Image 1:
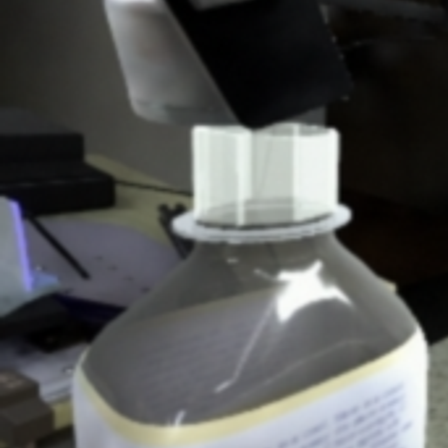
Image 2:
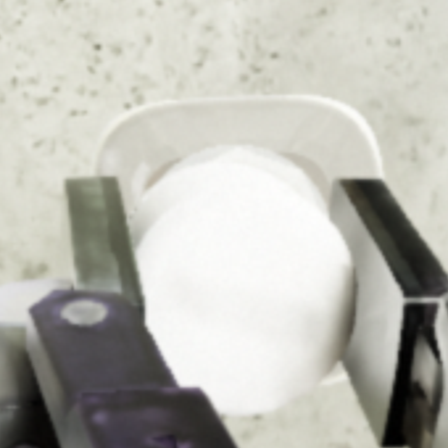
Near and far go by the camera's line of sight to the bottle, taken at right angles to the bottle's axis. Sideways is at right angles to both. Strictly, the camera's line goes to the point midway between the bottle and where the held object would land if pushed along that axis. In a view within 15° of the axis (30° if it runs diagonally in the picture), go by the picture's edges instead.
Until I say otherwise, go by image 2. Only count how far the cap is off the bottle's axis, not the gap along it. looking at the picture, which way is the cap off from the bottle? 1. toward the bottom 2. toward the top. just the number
1
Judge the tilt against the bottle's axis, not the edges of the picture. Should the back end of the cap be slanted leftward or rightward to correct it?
It should be slanted leftward.
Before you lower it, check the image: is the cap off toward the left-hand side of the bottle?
Yes
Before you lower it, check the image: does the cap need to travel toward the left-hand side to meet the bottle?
No
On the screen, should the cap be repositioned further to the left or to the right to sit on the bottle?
It should be repositioned further to the right.
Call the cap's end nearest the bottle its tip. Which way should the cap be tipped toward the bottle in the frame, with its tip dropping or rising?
dropping
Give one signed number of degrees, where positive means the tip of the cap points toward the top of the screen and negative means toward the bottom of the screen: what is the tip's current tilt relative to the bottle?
10.3
